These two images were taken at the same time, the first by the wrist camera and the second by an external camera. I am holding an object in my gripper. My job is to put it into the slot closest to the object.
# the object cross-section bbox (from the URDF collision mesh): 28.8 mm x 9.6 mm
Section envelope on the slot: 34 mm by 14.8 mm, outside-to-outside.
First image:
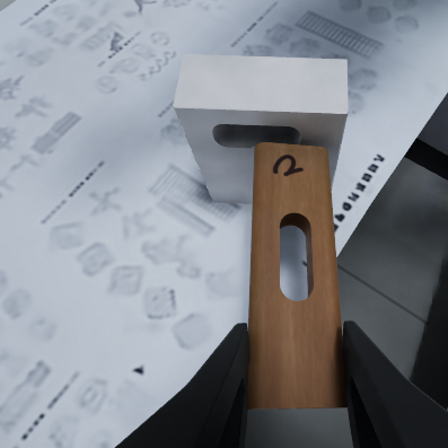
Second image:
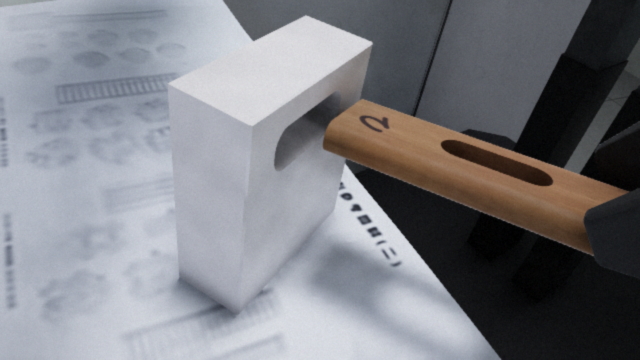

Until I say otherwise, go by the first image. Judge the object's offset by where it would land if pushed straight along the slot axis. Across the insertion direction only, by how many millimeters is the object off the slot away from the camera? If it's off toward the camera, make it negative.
+2 mm
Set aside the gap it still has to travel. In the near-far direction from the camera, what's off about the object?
It's too far from the camera.
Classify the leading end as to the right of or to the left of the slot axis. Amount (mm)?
right, 14 mm
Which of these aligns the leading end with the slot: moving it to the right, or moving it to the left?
left
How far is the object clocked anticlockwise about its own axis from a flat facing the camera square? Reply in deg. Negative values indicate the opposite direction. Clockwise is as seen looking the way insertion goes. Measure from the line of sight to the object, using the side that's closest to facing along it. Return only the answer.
-9
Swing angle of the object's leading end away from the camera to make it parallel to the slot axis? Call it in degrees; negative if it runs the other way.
-4
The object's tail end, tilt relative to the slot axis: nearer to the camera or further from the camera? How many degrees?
nearer, 4°
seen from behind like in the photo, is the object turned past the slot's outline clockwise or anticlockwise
clockwise
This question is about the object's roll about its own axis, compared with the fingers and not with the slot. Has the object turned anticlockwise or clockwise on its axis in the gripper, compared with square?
clockwise
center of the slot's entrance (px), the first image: [256, 137]
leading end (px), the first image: [291, 152]
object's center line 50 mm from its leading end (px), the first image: [294, 275]
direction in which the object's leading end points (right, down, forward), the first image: [-0.02, -0.89, 0.45]
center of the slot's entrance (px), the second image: [309, 129]
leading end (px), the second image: [344, 123]
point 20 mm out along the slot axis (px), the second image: [371, 159]
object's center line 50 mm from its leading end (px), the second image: [509, 184]
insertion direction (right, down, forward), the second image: [-0.84, -0.44, 0.32]
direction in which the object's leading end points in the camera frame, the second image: [-0.88, -0.37, 0.31]
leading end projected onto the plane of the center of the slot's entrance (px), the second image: [332, 117]
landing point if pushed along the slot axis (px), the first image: [292, 142]
